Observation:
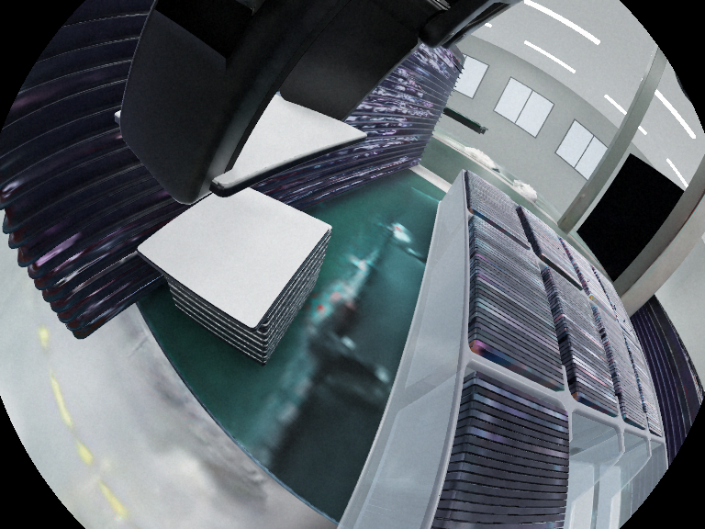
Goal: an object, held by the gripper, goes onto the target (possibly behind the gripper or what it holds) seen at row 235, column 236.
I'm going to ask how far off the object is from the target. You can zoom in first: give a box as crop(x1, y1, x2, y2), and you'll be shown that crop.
crop(50, 10, 460, 420)
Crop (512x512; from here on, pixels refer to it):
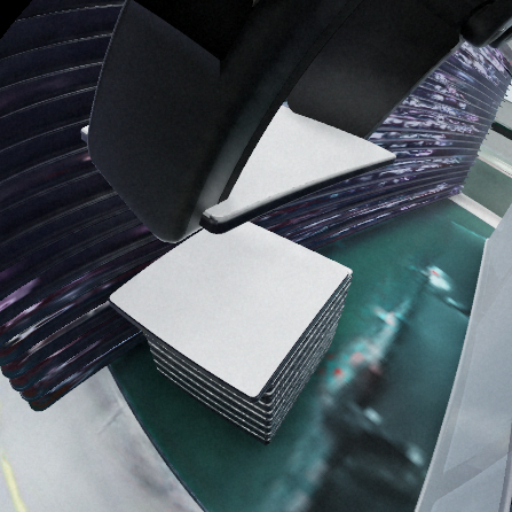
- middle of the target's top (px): [233, 281]
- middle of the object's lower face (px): [240, 139]
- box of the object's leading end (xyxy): [79, 103, 394, 239]
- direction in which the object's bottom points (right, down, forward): [-0.35, 0.65, 0.67]
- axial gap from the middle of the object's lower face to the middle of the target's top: 35 mm
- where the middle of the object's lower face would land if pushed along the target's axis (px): [229, 280]
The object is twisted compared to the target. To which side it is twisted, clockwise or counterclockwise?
Clockwise
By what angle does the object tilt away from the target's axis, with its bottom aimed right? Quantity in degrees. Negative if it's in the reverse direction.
-1.6
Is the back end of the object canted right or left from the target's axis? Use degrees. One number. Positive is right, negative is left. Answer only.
+1.6
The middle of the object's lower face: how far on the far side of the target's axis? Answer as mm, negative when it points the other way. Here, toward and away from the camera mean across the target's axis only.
0
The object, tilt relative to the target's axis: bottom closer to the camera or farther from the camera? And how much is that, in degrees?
farther, 1.8°
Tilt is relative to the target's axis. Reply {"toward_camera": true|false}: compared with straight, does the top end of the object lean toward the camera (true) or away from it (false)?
{"toward_camera": true}
